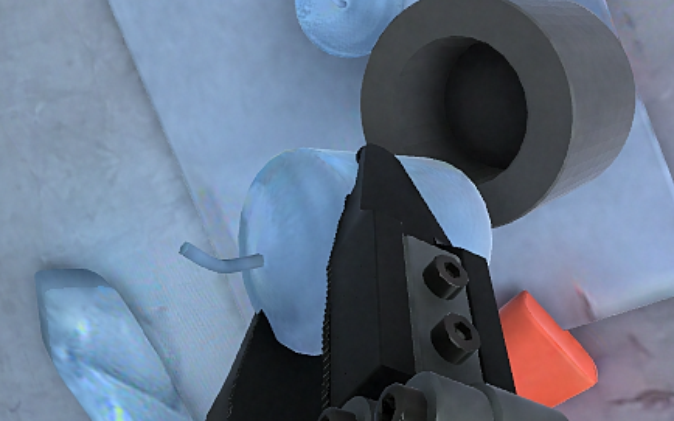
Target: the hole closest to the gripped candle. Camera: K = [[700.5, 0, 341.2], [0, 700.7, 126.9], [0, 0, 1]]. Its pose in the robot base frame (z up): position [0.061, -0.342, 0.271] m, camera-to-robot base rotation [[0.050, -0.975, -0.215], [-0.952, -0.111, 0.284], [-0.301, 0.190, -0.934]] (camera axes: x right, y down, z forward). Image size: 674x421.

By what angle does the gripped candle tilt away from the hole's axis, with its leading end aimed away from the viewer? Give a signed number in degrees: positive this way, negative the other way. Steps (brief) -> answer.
If it were straight, the gripped candle would be seen about 34° from end-on
It's seen about 39° from end-on
Its rear end leans 39 - 34 = 5° away from the viewer, so its leading end points toward the viewer
Final answer: -5
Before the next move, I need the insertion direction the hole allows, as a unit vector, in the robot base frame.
[-0.03, -0.35, -0.94]
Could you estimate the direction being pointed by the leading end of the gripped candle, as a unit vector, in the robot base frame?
[-0.14, -0.49, -0.86]
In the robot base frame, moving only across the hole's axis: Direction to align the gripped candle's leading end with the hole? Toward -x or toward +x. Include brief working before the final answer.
Move toward the bottom of the picture ≈ -25.7 mm, along [-0.89, -0.42, 0.18]
Move away from the viewer ≈ -1.8 mm, along [-0.46, 0.84, -0.30]
x: -25.7 × -0.89 + -1.8 × -0.46 = 23.7 mm
Final answer: +x
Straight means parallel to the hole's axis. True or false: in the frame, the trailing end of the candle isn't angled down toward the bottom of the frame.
True
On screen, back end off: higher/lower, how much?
Higher, 10°
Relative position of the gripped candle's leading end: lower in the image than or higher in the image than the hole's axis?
Lower
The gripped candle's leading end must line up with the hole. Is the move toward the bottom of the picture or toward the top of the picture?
Up
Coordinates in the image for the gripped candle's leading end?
(433, 232)
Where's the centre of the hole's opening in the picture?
(455, 112)
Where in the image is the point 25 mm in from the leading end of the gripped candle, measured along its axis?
(355, 242)
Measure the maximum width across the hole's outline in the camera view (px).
152
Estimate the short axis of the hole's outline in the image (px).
134
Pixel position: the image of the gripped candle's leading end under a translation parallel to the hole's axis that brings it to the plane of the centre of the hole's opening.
(481, 210)
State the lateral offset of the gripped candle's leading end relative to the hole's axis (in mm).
25.8
